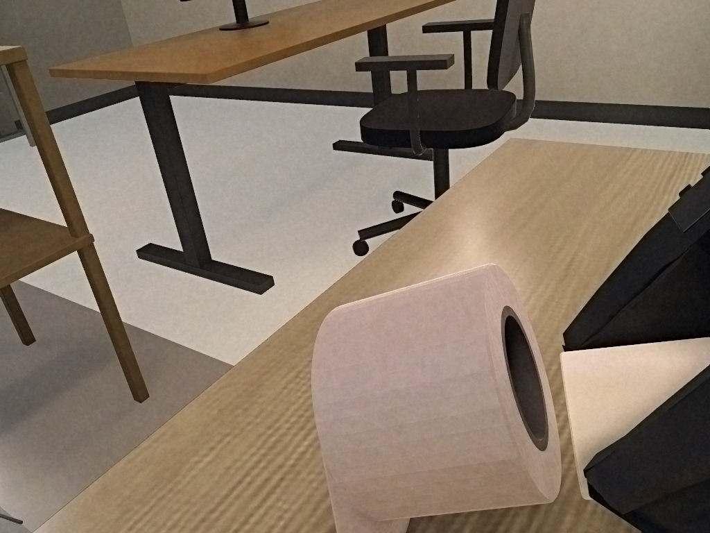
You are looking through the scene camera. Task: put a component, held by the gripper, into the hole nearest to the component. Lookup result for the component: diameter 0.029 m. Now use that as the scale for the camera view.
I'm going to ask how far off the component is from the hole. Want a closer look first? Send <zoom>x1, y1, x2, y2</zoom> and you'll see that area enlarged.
<zoom>340, 163, 710, 533</zoom>
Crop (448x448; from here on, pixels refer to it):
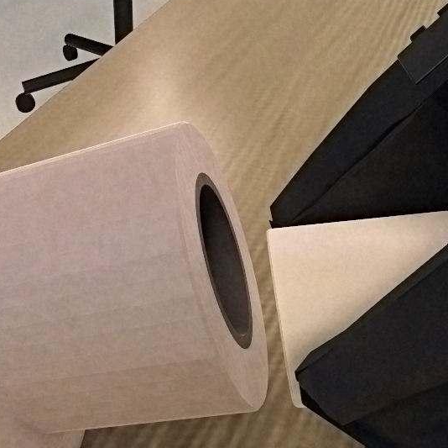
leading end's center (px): [279, 315]
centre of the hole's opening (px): [225, 257]
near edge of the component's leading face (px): [278, 321]
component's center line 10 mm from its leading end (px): [343, 311]
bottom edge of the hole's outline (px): [244, 335]
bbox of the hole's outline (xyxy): [199, 184, 248, 335]
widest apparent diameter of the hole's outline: 156 px
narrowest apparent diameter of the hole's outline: 31 px
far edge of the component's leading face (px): [280, 310]
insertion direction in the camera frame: [-0.87, 0.27, 0.41]
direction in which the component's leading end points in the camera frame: [-0.93, 0.15, 0.32]
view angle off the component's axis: 89 deg
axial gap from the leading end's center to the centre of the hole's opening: 10.0 mm
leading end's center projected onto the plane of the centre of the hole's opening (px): [221, 324]

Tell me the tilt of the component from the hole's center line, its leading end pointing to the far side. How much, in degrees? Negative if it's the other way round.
-7

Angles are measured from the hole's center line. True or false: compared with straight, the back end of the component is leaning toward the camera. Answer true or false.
false

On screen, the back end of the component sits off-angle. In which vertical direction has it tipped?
Down

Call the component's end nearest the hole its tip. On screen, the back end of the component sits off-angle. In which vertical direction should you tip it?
Up

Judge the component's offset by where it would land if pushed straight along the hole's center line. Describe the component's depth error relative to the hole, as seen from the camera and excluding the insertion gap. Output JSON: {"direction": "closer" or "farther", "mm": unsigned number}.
{"direction": "closer", "mm": 16.7}

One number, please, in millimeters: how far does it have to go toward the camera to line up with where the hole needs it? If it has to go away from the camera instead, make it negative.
-16.7 mm
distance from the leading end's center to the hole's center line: 20.4 mm
